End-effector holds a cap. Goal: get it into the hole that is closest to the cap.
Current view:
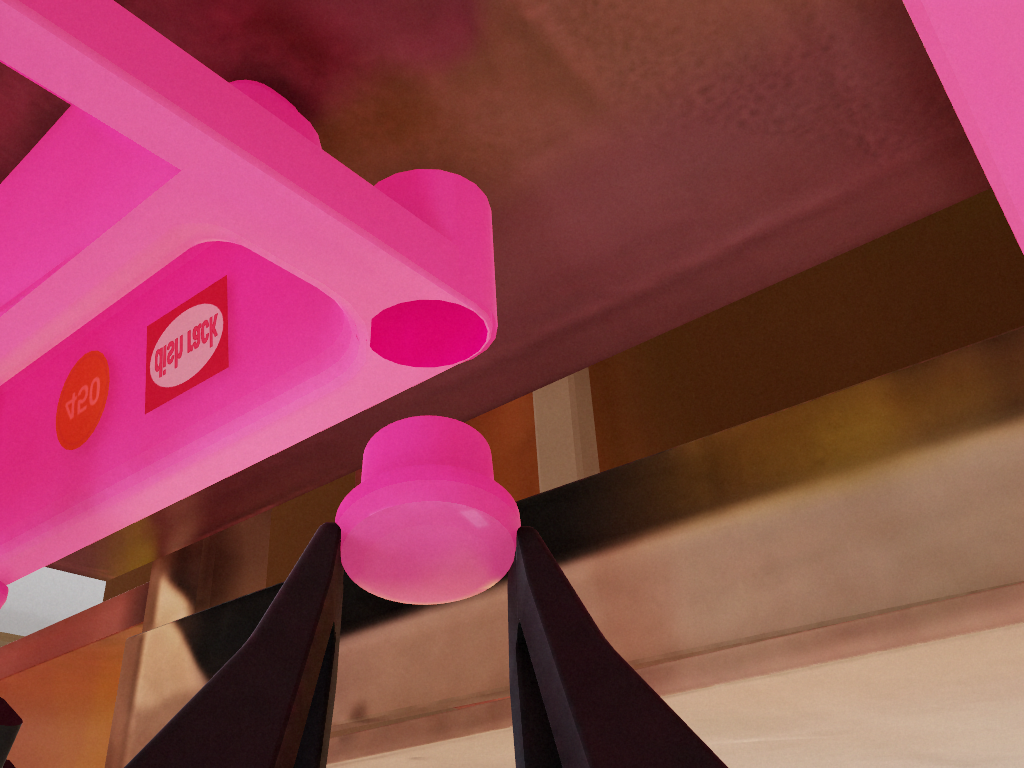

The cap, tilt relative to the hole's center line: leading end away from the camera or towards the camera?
Away
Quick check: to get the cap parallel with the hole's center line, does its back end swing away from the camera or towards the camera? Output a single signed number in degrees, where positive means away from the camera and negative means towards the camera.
16
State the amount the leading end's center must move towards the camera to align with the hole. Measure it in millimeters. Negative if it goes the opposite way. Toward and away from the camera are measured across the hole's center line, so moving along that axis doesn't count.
-7.1
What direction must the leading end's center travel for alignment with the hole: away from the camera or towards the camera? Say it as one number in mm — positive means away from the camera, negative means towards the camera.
7.1
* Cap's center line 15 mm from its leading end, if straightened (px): [428, 542]
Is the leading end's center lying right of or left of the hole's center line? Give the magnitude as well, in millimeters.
0.1 mm right
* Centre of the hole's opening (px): [426, 334]
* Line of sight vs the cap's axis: 48°
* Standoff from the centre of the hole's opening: 30.8 mm
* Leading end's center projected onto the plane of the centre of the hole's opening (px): [427, 313]
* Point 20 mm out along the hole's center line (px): [426, 424]
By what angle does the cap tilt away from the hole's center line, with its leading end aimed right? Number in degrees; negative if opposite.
0
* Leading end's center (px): [427, 460]
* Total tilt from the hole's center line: 16°
